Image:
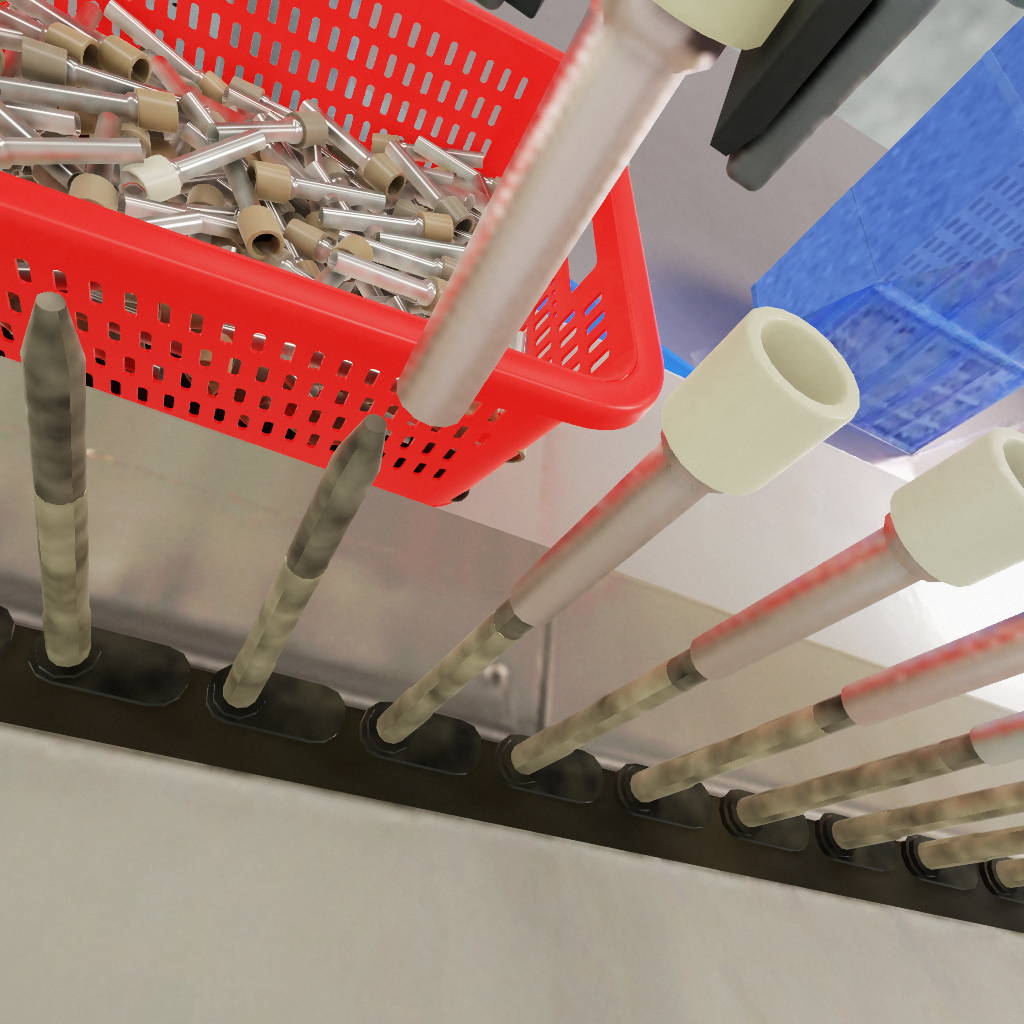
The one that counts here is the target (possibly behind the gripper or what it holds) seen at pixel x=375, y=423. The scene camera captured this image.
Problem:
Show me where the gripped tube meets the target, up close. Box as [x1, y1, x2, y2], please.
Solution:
[250, 250, 510, 510]
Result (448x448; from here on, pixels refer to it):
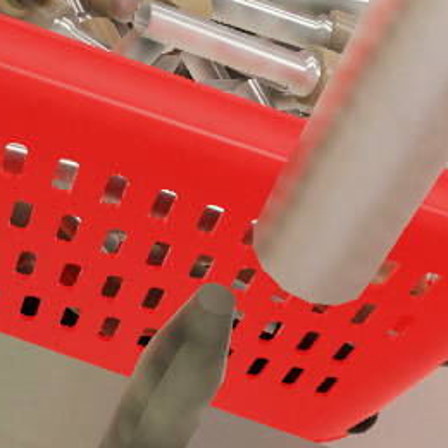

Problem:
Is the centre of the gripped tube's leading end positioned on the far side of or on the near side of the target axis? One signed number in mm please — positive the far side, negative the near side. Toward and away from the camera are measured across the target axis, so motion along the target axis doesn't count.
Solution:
2.1

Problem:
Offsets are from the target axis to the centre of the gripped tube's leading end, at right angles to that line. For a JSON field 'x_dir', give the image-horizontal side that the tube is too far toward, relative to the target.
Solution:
right

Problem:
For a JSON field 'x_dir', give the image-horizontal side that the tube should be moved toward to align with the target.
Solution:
left
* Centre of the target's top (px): (216, 298)
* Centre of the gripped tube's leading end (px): (312, 254)
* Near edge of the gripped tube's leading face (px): (291, 295)
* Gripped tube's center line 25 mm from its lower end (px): (424, 60)
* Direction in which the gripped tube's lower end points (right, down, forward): [-0.44, 0.51, 0.74]
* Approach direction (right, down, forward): [-0.44, 0.50, 0.75]
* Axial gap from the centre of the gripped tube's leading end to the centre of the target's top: 9.9 mm
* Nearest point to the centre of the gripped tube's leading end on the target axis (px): (248, 236)
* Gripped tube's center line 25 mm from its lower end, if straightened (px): (422, 62)
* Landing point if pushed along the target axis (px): (278, 314)
